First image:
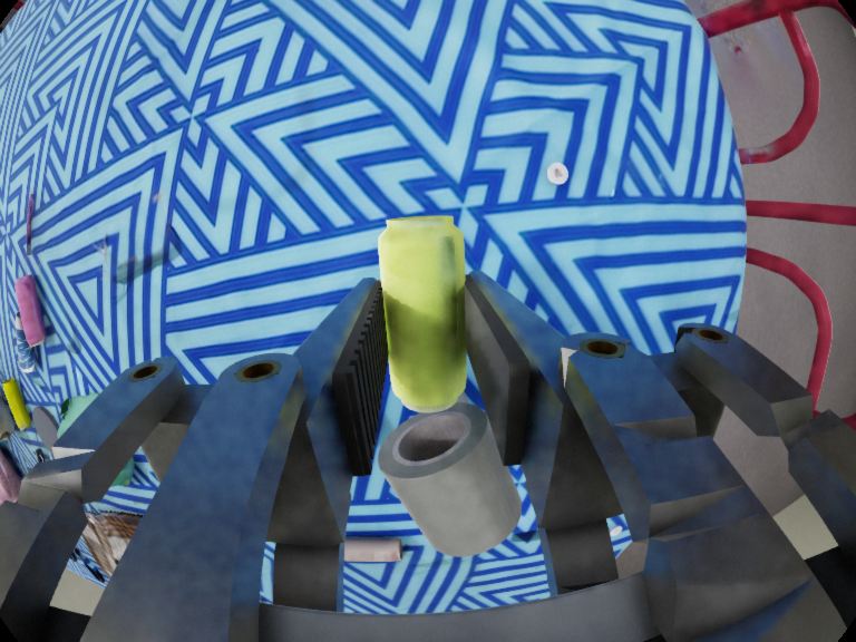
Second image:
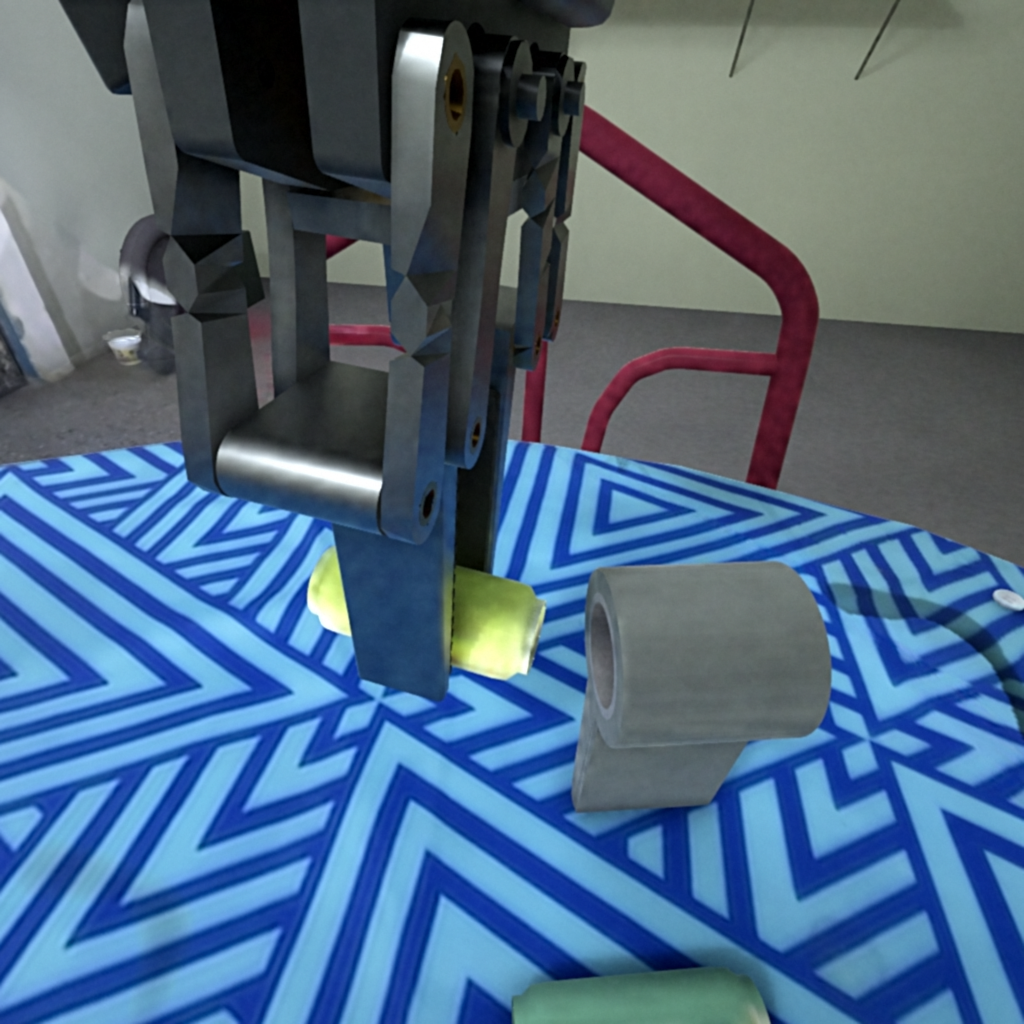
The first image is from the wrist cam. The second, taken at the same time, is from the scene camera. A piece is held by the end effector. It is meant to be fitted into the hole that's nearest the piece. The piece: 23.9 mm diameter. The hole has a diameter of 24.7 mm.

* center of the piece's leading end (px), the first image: (429, 397)
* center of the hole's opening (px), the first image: (431, 437)
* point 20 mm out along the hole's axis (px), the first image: (407, 389)
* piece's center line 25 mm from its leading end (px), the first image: (425, 324)
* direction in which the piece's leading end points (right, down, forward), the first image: [0.05, 0.94, 0.33]
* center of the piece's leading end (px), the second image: (536, 637)
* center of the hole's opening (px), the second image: (601, 654)
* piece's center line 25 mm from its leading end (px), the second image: (439, 610)
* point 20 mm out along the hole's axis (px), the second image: (517, 658)
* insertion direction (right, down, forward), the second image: [1.00, -0.03, 0.07]
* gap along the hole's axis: 14.8 mm
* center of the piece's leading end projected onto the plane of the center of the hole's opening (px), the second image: (596, 634)
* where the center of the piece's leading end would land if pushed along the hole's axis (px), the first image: (446, 432)

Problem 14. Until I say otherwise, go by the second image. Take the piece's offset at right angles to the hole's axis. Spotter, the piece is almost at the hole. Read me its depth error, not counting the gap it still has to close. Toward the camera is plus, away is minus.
-3.4 mm

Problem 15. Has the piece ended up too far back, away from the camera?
Yes

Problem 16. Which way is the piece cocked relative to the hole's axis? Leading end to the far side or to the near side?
near side

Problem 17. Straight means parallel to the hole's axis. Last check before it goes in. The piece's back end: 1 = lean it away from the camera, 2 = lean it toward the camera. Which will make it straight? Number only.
2

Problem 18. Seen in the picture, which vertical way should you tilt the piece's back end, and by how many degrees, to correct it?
Down, 18°

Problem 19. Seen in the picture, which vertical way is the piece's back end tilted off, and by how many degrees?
Up, 18°
